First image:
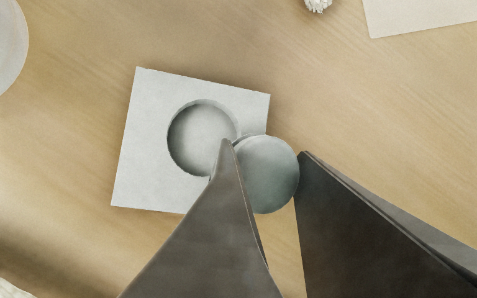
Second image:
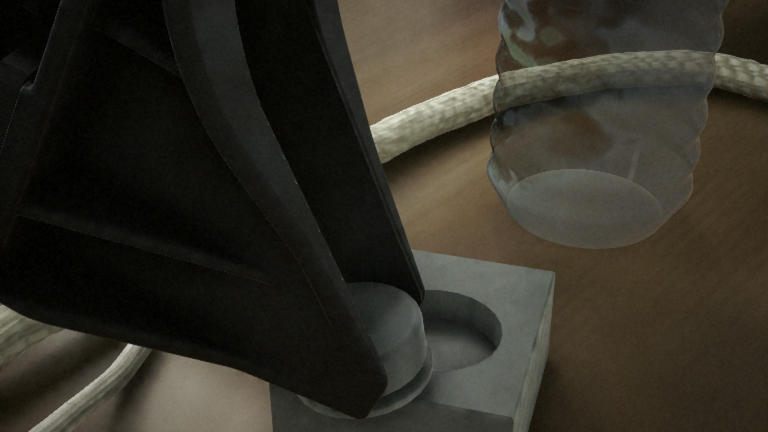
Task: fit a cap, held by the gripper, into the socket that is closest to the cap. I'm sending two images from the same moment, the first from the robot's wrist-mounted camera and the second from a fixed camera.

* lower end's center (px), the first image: [254, 171]
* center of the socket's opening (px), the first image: [205, 137]
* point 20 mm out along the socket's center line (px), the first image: [210, 131]
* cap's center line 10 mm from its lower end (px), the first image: [262, 174]
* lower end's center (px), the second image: [362, 370]
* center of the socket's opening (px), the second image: [433, 328]
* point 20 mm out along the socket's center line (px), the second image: [435, 257]
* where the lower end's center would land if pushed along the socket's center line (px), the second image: [362, 379]
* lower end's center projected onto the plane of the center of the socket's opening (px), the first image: [252, 171]

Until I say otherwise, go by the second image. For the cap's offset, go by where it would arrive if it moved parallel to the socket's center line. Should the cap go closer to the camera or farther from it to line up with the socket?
Farther

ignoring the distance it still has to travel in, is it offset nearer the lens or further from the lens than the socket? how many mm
nearer the lens, 18.1 mm

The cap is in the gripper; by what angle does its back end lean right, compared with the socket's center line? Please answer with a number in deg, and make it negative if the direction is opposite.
-8

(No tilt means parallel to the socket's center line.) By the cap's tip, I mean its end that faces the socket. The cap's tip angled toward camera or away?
away

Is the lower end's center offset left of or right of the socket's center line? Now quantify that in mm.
15.9 mm left

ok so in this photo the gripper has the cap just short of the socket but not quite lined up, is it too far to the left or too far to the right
too far to the left

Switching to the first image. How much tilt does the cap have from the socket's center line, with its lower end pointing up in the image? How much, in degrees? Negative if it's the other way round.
8

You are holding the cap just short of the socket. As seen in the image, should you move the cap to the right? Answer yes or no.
No
